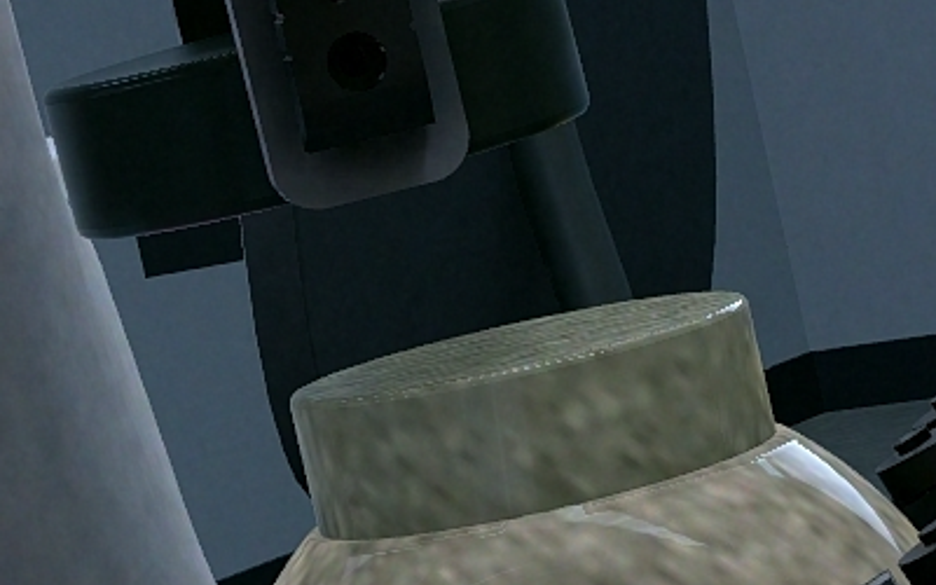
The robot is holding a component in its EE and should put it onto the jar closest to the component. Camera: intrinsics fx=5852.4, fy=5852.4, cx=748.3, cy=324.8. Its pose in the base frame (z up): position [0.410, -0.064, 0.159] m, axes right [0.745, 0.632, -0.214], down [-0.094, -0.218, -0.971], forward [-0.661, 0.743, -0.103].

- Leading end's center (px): [336, 174]
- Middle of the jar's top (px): [517, 344]
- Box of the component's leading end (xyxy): [79, 107, 592, 243]
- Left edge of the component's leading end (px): [79, 239]
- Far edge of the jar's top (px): [509, 322]
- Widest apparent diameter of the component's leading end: 529 px
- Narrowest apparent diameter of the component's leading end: 37 px
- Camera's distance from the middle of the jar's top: 68.3 cm
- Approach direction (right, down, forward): [0.21, 0.97, 0.10]
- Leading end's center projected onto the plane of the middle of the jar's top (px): [383, 380]
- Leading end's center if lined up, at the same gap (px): [471, 140]
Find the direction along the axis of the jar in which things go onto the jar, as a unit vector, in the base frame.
[0.00, 0.00, -1.00]
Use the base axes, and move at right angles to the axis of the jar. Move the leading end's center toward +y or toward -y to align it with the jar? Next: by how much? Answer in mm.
+y, 16.1 mm
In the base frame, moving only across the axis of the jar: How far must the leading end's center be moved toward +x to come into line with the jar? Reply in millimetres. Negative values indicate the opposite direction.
6.7
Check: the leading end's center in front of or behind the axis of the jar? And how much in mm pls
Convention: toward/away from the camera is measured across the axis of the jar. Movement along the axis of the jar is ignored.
Unclear from this view: probably between 12.0 mm in front and 0.0 mm. A closer look or another angle would help.
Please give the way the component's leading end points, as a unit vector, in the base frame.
[0.02, 0.02, -1.00]
